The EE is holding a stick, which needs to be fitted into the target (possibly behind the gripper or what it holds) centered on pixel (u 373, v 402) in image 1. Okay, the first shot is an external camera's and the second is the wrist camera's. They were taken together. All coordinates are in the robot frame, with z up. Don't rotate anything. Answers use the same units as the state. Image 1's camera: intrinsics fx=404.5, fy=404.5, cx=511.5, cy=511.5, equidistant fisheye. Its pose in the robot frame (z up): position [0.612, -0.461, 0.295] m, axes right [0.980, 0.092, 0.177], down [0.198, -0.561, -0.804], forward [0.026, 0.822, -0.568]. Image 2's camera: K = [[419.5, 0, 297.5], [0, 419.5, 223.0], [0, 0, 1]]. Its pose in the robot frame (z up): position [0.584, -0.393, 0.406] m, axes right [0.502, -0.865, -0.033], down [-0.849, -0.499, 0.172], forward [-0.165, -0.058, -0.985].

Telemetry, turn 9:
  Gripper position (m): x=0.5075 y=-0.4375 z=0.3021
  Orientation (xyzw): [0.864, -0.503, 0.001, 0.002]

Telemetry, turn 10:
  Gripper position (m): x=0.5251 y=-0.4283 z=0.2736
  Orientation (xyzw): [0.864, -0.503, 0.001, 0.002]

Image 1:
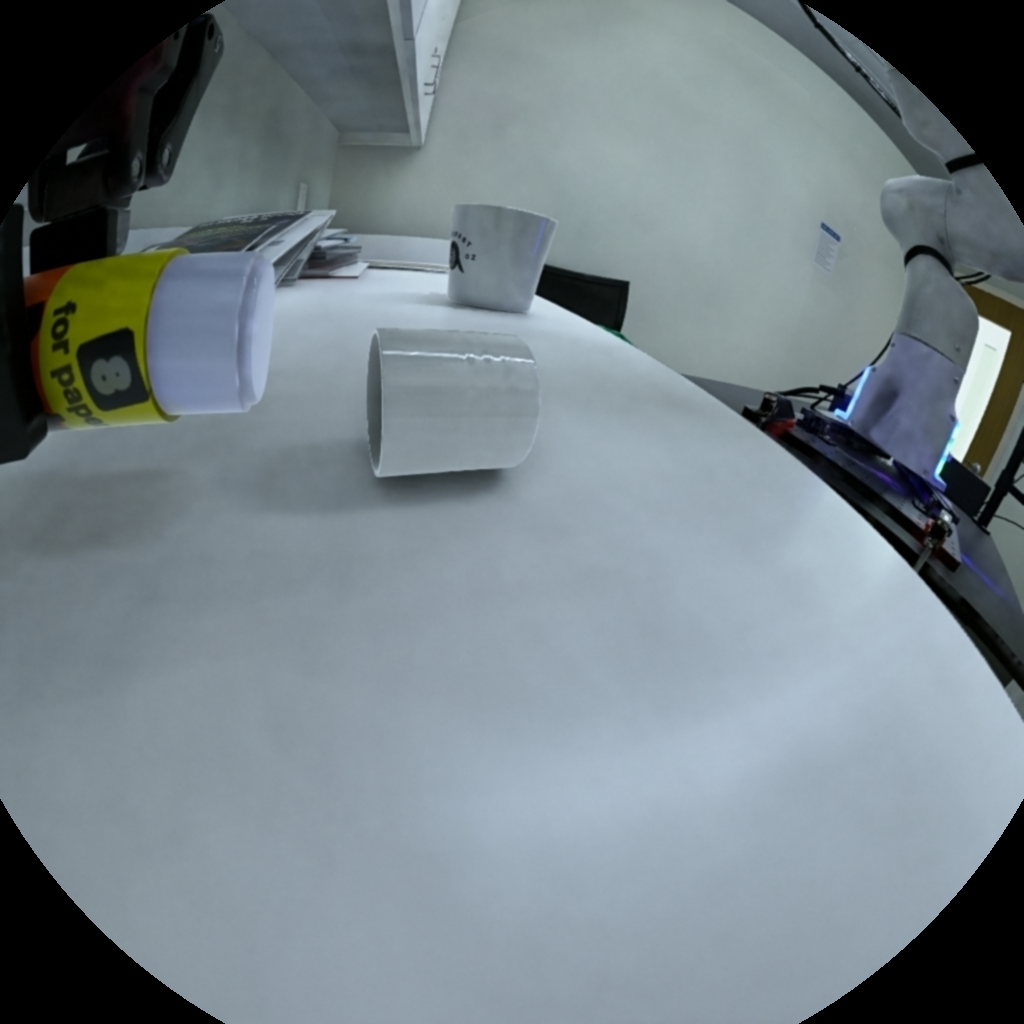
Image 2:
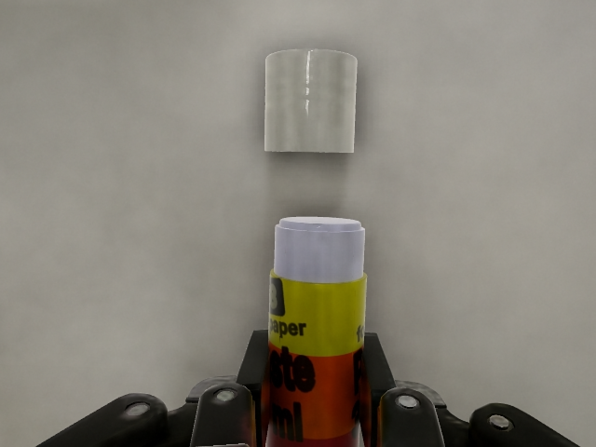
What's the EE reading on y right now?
-0.4283 m

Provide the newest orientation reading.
[0.864, -0.503, 0.001, 0.002]
